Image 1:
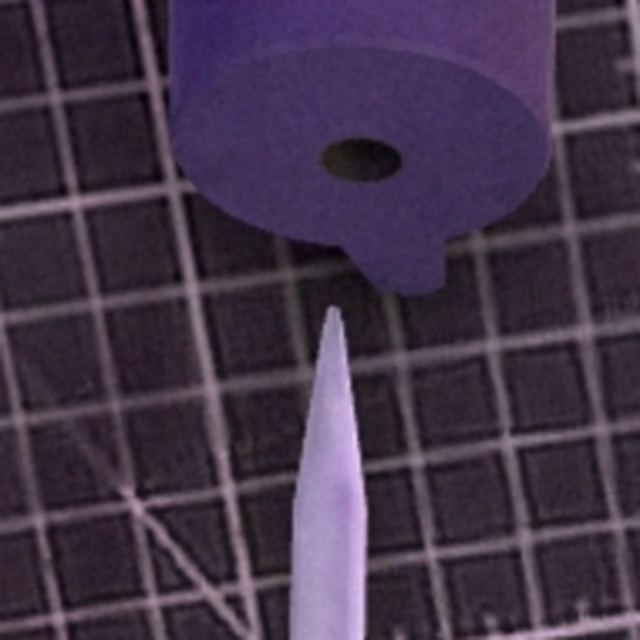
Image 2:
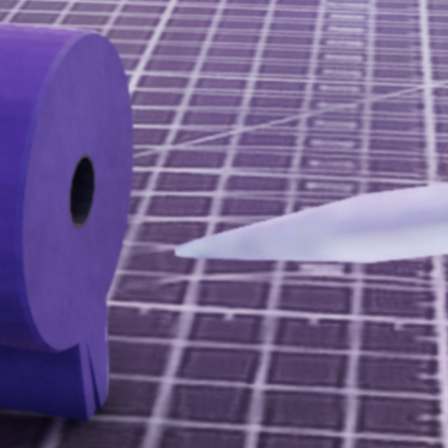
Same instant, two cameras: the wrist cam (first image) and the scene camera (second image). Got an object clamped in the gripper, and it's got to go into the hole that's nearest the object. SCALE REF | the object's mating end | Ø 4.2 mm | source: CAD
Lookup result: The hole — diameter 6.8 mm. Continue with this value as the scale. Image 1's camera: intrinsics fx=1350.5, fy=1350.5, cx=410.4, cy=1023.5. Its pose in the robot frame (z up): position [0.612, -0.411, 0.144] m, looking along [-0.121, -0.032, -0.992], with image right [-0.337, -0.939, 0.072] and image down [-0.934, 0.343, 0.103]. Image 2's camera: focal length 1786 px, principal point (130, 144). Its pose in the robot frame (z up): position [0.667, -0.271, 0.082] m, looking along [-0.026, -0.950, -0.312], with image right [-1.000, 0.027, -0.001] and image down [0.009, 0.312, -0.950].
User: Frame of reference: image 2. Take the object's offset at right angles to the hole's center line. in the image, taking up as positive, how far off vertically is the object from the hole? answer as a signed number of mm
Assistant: -5 mm

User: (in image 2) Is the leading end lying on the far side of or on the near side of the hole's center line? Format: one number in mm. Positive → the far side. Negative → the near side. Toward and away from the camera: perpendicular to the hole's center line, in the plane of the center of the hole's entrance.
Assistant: -1

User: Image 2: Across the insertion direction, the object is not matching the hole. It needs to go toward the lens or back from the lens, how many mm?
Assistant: Back from the lens, 1 mm.

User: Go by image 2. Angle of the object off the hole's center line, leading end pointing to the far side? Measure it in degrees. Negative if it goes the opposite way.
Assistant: 6.2
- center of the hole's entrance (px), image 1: (362, 160)
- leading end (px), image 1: (333, 309)
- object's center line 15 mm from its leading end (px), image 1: (330, 468)
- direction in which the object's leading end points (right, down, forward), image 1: [0.01, -0.99, 0.15]
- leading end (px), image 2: (176, 251)
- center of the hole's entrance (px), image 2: (82, 191)
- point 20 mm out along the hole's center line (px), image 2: (280, 214)
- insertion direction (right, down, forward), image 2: [-0.95, -0.10, 0.31]
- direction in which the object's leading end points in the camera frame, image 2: [-0.91, 0.13, 0.39]
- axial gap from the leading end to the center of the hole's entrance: 10 mm
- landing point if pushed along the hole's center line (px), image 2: (74, 238)
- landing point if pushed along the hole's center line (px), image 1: (334, 184)

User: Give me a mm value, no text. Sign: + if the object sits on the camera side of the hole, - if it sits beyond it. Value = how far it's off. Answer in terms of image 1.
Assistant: -4

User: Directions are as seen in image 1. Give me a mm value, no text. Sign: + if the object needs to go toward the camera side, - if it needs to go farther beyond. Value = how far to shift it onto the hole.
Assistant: 4
